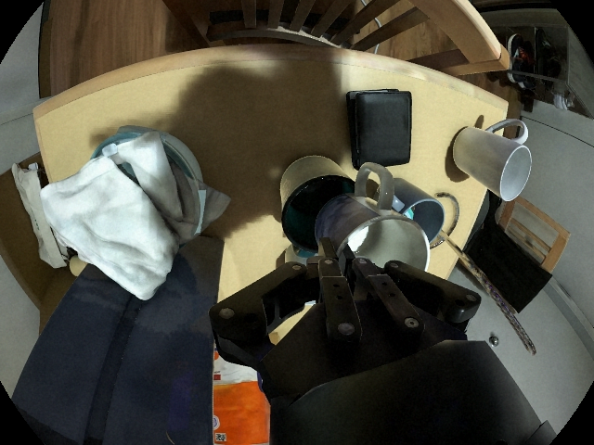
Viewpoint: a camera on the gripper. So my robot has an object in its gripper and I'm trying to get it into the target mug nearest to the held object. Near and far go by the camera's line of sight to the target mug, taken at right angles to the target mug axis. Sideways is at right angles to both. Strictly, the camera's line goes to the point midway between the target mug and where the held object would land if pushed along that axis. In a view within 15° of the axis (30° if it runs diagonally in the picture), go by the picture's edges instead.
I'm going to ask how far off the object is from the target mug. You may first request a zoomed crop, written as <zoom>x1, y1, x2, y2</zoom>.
<zoom>240, 140, 450, 350</zoom>
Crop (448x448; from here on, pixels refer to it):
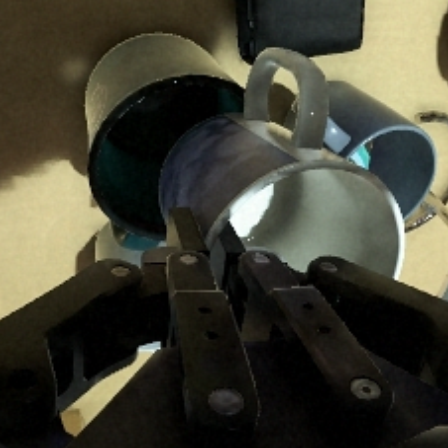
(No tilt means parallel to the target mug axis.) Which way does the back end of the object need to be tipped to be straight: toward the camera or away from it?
The back end needs to be tipped away from the camera.
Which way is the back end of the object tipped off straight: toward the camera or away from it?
The back end is tipped toward the camera.
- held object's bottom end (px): (232, 187)
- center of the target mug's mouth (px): (186, 168)
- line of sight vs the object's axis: 24.6 deg
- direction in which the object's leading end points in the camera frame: [-0.07, -0.29, 0.96]
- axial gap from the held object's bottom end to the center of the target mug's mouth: 22.4 mm
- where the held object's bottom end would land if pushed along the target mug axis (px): (220, 163)
